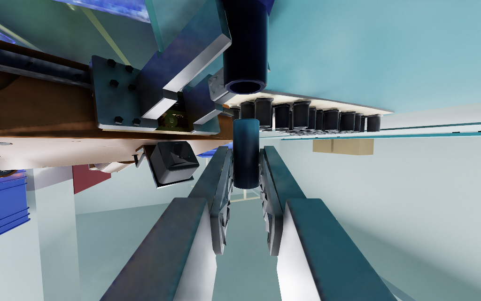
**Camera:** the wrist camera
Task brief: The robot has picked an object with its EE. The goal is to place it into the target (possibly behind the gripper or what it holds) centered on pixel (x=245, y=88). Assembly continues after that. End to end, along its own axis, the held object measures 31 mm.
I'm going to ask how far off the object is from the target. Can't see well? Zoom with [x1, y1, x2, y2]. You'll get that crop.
[160, 50, 310, 200]
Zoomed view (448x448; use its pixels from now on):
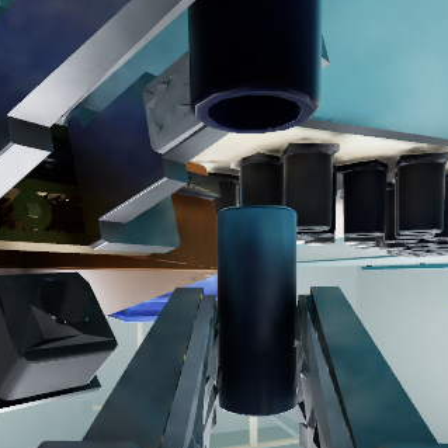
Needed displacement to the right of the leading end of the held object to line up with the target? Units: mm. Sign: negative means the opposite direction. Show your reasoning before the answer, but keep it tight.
Leading end at [256, 211], target at [254, 114]
Gap along the axis ≈ 13.7 mm
Pushed straight in, it lands at [256, 122]
Its miss has a component of 2.3 px to the right
Scale that way ≈ 6.58 px/mm
Offset = 2.3 / 6.58 = 0.3 mm
Answer: -0.3
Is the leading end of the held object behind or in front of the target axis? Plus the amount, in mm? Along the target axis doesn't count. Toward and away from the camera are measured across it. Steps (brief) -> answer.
Leading end at [256, 211], target at [254, 114]
Gap along the axis ≈ 13.7 mm
Pushed straight in, it lands at [256, 122]
Its miss has a component of 8.1 px away from the viewer
Scale that way ≈ 2.33 px/mm
Offset = 8.1 / 2.33 = 3.5 mm
Answer: behind, 3.5 mm
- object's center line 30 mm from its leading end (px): [257, 399]
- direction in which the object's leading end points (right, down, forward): [0.00, -1.00, -0.04]
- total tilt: 1°
